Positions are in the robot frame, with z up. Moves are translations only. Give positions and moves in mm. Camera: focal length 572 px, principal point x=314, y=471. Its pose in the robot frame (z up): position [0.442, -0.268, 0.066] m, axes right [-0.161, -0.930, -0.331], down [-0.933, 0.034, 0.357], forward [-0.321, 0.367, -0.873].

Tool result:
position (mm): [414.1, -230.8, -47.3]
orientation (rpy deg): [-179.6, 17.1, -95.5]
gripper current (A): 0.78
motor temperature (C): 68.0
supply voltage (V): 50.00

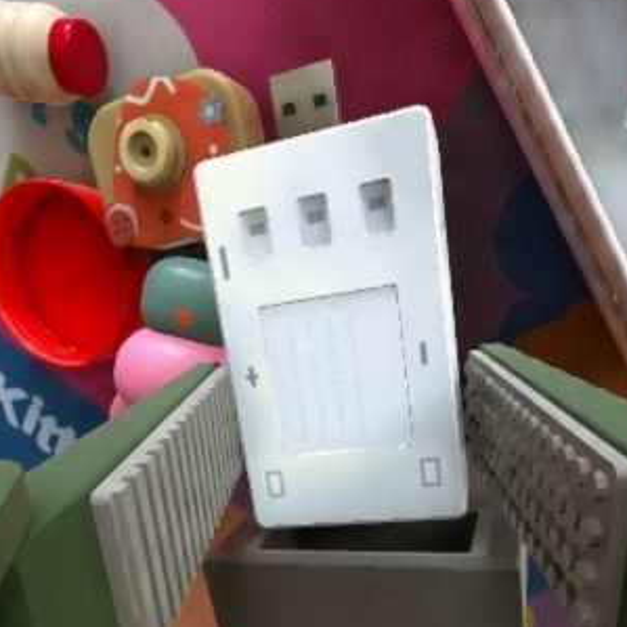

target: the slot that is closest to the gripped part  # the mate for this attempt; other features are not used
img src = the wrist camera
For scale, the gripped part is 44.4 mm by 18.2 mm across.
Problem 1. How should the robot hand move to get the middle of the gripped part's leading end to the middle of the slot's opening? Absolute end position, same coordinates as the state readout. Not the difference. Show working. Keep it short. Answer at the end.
Now at [414.1, -230.8, -47.3]
Move by [-3.9, -0.6, 1.6]
x: 414.1 - 3.9 = 410.2
y: -230.8 - 0.6 = -231.4
z: -47.3 + 1.6 = -45.7
=> [410.2, -231.4, -45.7]
